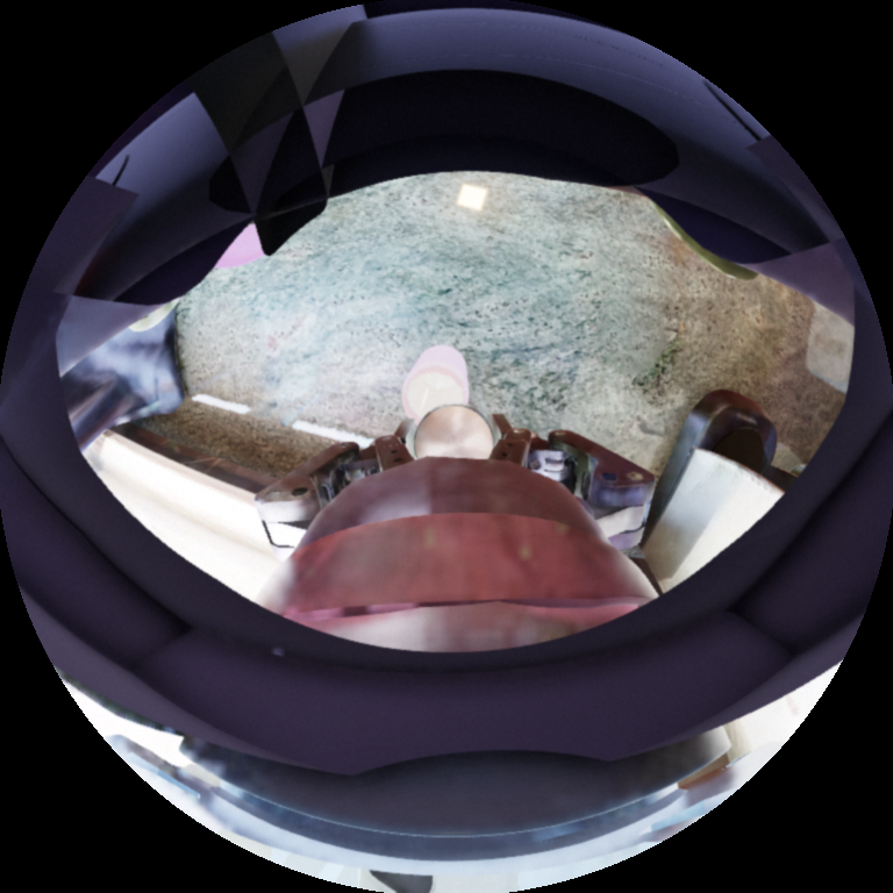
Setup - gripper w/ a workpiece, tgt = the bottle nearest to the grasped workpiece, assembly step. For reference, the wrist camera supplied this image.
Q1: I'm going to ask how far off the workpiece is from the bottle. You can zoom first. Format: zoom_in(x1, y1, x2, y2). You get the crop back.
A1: zoom_in(350, 350, 530, 530)
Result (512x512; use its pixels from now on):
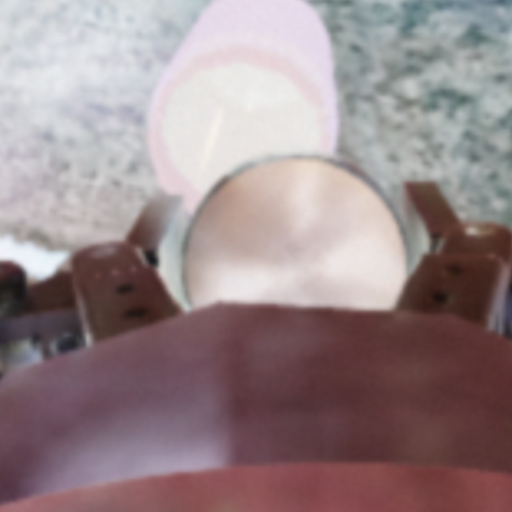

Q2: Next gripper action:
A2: Swing the workpiece's tail end 15° further from the camera, pivoting on its leading end. Shift the workpiece 14.7 mm to the left and 17.9 mm nearer to the camera. Then slide it straight on.
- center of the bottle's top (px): (238, 145)
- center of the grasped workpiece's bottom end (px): (296, 256)
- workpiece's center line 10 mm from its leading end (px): (295, 266)
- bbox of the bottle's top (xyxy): [149, 57, 329, 227]
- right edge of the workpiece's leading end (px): (403, 269)
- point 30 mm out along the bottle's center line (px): (225, 199)
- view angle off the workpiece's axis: 11°
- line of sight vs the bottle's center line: 19°
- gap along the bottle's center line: 12.7 mm
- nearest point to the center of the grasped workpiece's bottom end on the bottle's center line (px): (233, 166)
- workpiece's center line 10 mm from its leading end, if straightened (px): (295, 278)
